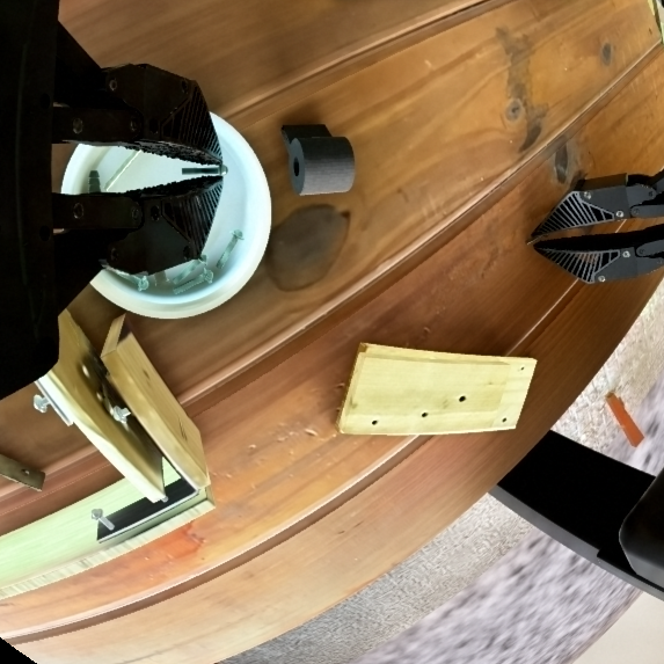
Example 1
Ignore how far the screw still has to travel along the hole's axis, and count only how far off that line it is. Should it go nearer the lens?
Yes
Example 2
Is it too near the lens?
No
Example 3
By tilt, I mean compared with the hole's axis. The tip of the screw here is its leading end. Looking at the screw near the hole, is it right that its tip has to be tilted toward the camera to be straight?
No
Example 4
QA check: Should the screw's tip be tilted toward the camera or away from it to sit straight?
The tip should be tilted 13° away from the camera.
